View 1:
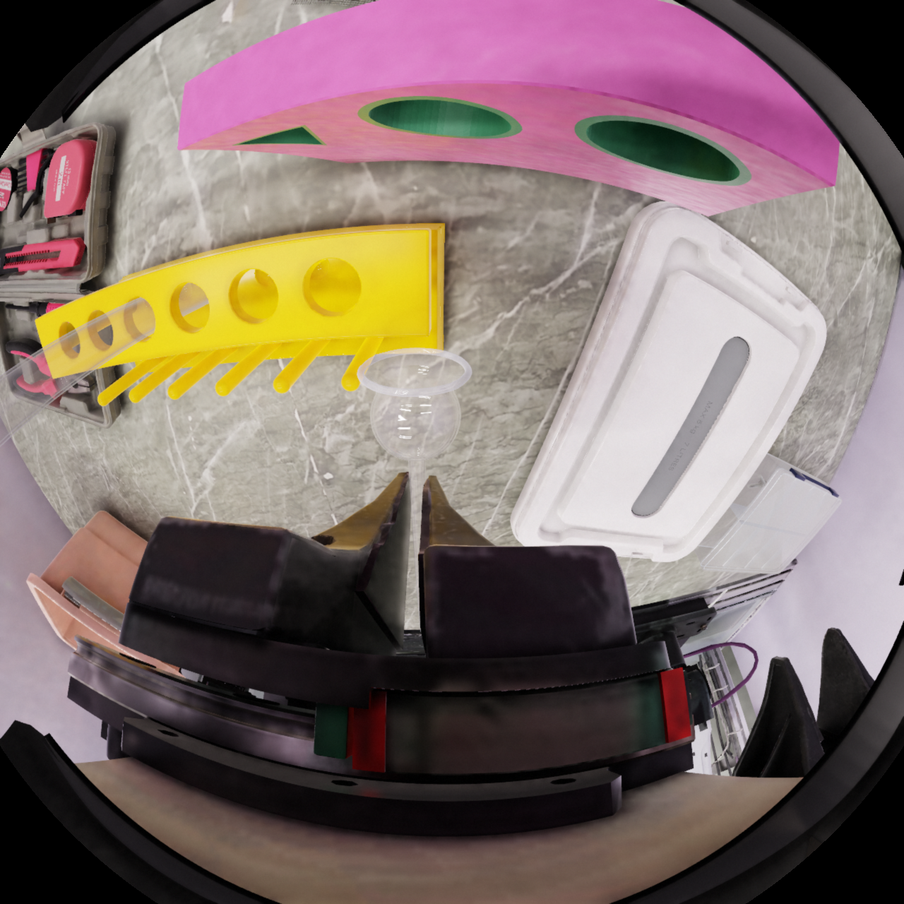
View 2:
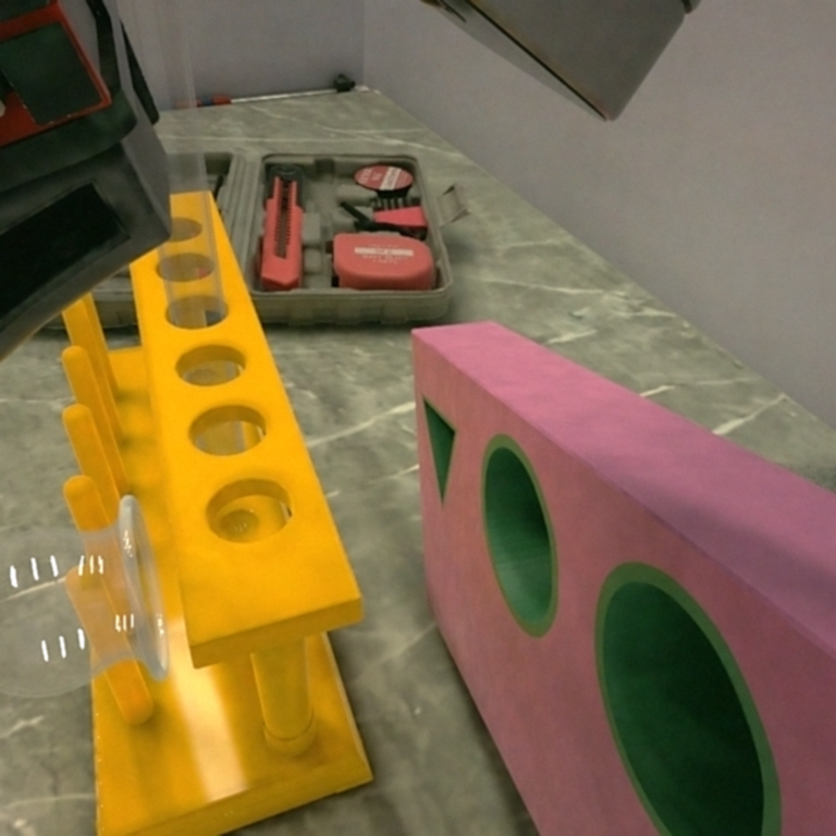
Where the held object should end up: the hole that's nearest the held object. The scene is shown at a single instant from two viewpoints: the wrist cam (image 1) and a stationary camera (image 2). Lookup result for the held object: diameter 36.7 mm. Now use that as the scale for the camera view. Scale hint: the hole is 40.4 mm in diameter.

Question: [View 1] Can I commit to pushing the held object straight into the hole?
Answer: No. Tilt the held object's tail end 5 deg to the left, pivoting on its leading end. Shift the held object 5.7 mm away from the viewer. Then slide it straight in.
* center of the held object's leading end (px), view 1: (414, 365)
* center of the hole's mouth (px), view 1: (440, 120)
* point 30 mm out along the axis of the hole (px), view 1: (428, 213)
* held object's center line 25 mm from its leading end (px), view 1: (415, 431)
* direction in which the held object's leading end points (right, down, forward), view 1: [0.03, -0.81, -0.58]
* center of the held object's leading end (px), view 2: (151, 584)
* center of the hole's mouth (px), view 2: (514, 533)
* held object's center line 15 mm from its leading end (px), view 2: (69, 604)
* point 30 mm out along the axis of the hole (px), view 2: (386, 556)
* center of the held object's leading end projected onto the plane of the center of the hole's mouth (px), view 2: (519, 520)
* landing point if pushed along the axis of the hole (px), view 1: (442, 115)

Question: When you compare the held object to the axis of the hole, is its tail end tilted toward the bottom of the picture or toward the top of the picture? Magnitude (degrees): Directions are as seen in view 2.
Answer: down, 4 deg
